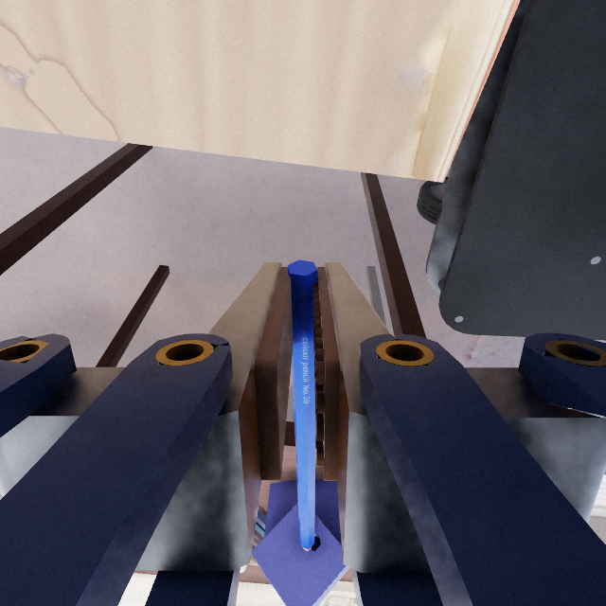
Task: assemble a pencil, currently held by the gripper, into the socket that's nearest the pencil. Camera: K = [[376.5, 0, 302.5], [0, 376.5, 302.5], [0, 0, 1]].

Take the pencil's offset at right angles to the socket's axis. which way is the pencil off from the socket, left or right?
left

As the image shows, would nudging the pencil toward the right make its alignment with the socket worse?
No

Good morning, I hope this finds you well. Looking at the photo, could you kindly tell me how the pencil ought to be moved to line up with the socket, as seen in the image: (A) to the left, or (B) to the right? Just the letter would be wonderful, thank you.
B

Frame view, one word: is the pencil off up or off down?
down

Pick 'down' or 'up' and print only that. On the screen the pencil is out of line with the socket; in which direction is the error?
down

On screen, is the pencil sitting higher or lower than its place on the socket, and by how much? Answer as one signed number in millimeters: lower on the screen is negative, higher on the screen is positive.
-4 mm

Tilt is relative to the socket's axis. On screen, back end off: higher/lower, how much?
Higher, 15.3°

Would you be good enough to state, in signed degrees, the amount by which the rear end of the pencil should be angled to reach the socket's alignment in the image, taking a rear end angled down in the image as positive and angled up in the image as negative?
+15.3°

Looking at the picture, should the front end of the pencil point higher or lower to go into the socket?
higher

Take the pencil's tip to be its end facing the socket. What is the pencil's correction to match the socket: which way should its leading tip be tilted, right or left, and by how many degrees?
Right, 7.5 degrees

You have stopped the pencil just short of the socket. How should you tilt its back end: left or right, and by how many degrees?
Left, 7.5°

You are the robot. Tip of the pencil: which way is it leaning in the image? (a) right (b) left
b
